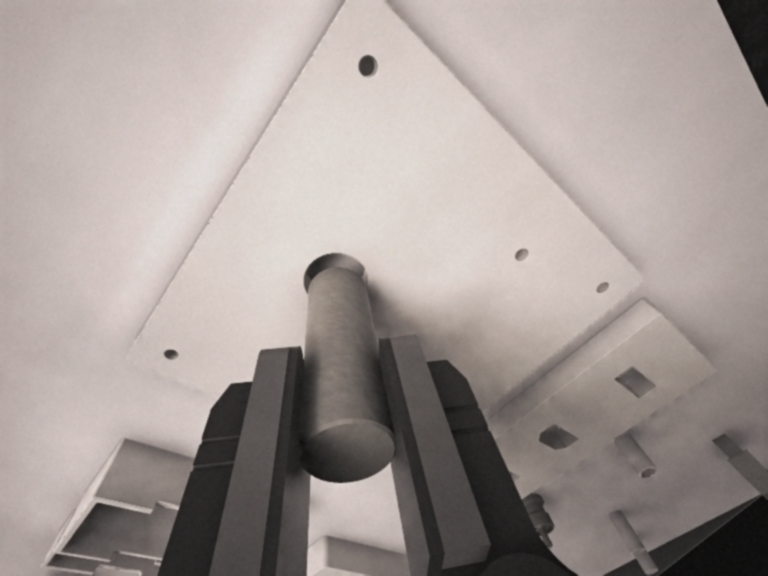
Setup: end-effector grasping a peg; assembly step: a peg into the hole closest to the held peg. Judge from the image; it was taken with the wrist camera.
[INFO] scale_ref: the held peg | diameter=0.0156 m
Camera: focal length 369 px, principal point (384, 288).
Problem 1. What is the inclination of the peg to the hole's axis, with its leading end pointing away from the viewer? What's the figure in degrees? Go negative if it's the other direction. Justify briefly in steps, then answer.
If it were straight, the peg would be seen about 33° from end-on
It's seen about 31° from end-on
Its tail end leans 33 - 31 = 2° toward the viewer, so its leading end points away from the viewer
=> 2

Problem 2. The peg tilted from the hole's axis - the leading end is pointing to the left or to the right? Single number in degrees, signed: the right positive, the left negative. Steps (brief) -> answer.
Leading end at (337, 292)
30 mm back along its center line: (342, 369)
If it were straight, that would be at (340, 372)
The difference has a component of 2.2 px to the right
At about 5.02 px/mm, that's 2.2 / 5.02 = 0.4 mm
Its tail end leans asin(0.4 / 30) = 1° that way, so its leading end points to the left
=> -1

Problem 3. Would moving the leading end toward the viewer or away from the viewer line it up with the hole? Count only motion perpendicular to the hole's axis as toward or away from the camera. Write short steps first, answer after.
Leading end at (337, 292), hole at (336, 282)
Gap along the axis ≈ 0.4 mm
Pushed straight in, it lands at (337, 291)
Its miss has a component of 9.2 px away from the viewer
Scale that way ≈ 3.17 px/mm
Offset = 9.2 / 3.17 = 2.9 mm
=> Toward

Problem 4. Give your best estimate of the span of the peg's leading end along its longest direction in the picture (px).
58 px

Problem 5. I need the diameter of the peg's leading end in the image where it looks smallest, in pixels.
49 px

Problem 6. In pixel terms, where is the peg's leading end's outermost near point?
(336, 266)

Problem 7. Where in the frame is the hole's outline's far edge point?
(337, 308)

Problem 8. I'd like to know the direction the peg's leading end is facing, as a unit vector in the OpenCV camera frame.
[-0.14, -0.51, 0.85]
